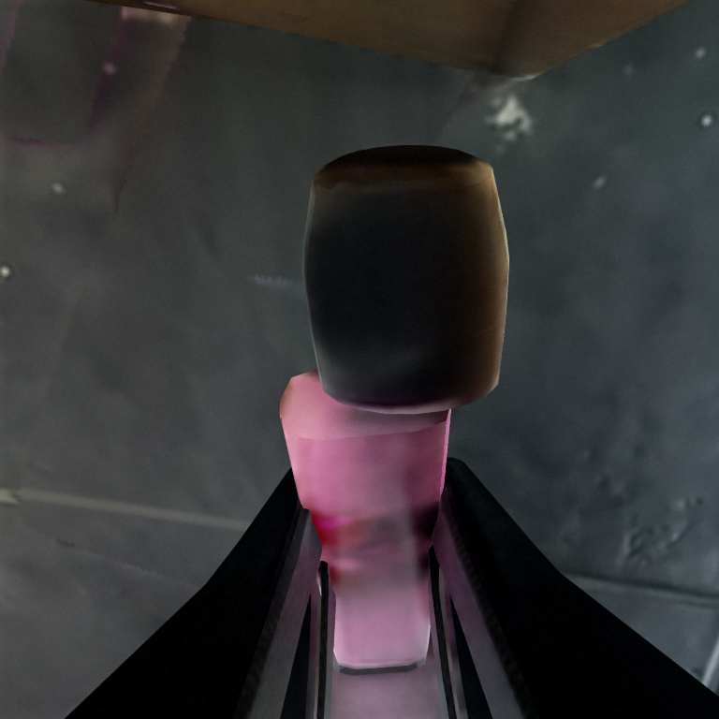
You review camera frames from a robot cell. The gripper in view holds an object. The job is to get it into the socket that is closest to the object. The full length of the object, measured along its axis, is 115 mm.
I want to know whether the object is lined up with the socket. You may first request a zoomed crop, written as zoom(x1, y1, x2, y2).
zoom(210, 429, 500, 719)
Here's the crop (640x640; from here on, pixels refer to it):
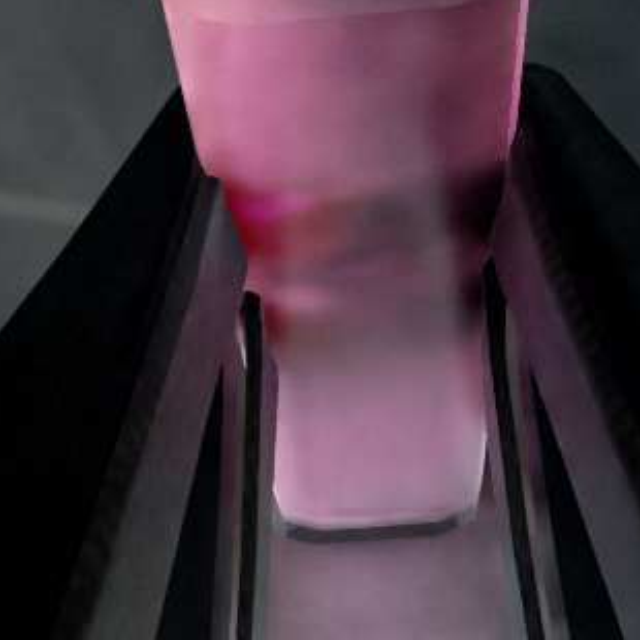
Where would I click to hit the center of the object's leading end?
[376, 468]
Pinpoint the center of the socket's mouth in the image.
[370, 473]
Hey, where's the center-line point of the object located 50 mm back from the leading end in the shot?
[359, 231]
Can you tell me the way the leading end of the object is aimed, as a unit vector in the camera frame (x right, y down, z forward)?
[0.05, 0.67, 0.74]
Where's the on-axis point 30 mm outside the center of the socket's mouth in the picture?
[365, 327]
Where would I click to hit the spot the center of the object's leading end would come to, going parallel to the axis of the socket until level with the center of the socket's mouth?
[377, 473]
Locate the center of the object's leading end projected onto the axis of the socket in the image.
[370, 468]
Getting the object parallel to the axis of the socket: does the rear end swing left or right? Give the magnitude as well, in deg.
right, 1°
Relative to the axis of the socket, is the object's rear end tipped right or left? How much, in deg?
left, 1°
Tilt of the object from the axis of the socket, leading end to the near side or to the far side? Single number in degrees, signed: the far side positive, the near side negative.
4
